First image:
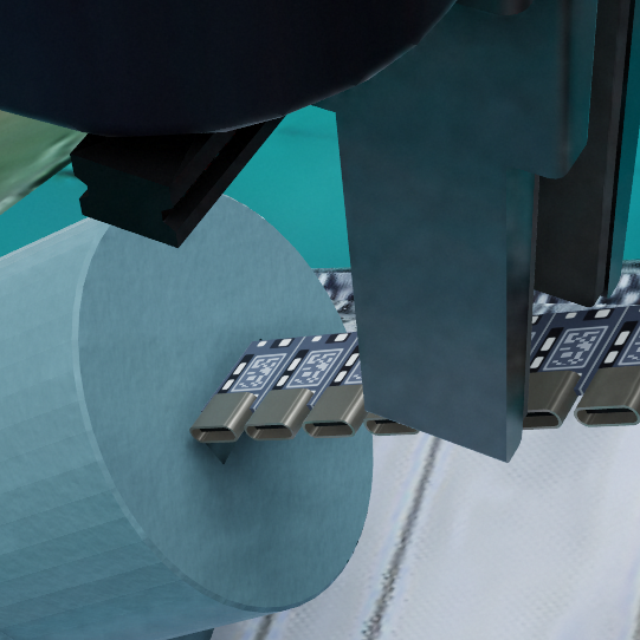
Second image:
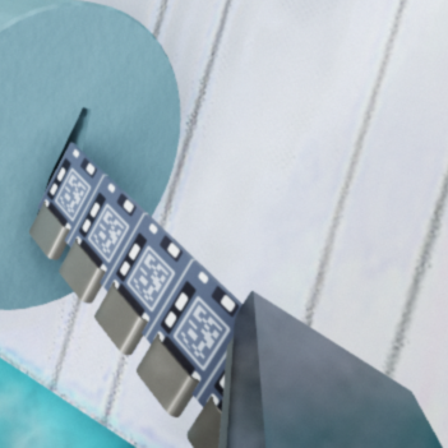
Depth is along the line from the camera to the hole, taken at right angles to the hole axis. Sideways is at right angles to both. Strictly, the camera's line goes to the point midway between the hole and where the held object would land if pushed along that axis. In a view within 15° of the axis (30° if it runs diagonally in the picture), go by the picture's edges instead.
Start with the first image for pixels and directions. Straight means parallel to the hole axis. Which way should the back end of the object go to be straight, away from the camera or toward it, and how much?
Away from the camera, 7 degrees.

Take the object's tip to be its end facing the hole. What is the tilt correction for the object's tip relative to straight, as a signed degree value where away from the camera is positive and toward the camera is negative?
-7°

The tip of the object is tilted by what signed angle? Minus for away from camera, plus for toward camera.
-7°

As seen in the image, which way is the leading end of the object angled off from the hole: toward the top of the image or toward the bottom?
top

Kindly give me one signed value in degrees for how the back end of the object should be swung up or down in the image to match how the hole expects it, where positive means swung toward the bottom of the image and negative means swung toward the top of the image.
-10°

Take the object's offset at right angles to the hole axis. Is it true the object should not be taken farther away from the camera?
No

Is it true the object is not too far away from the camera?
Yes

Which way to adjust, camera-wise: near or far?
Far.

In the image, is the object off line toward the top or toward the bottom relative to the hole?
Toward the top

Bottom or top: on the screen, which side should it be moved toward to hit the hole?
bottom
